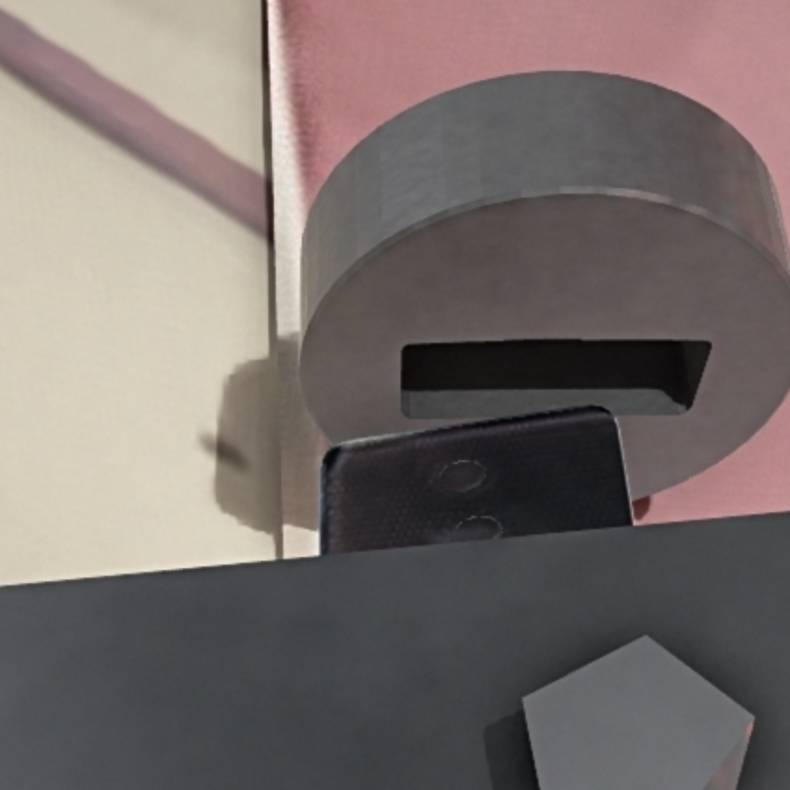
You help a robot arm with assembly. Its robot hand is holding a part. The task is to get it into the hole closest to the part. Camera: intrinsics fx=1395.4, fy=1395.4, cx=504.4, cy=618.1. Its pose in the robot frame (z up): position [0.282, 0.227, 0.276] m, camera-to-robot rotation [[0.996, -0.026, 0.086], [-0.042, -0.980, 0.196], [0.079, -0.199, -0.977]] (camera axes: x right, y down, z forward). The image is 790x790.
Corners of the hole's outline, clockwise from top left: [400, 340], [715, 336], [693, 414], [401, 419]
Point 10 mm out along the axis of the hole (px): [558, 430]

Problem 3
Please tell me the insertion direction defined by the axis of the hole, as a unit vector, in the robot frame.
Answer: [0.00, 0.95, -0.31]
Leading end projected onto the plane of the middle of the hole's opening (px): [466, 363]

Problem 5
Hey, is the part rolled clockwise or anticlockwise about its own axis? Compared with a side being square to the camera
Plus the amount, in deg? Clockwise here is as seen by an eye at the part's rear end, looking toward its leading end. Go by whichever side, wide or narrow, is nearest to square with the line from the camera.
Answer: 6.4° anticlockwise

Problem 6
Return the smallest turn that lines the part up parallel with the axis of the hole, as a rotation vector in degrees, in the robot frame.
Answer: [6, 0, 0]
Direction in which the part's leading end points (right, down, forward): [-0.07, -0.81, 0.58]
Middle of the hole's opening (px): [553, 379]

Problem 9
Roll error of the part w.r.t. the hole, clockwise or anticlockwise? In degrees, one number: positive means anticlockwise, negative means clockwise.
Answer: 11.1

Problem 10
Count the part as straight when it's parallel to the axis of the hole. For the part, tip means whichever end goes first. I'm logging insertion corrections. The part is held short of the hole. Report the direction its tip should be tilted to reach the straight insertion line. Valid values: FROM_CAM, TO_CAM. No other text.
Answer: TO_CAM

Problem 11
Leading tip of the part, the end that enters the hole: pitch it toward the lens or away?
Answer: Toward the lens
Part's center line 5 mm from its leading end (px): [474, 477]
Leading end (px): [472, 451]
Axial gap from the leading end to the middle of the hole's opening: 16.9 mm
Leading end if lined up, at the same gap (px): [562, 466]

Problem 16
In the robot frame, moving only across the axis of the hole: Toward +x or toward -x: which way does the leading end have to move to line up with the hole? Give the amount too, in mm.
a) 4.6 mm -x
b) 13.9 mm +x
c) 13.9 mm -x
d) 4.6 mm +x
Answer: b

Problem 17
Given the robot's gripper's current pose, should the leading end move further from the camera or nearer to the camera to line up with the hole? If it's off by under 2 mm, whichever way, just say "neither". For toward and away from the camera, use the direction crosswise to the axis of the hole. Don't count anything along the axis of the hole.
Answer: Further

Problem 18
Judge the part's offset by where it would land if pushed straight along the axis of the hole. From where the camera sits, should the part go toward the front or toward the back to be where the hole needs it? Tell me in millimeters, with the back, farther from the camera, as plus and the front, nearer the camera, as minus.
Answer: +5.8 mm
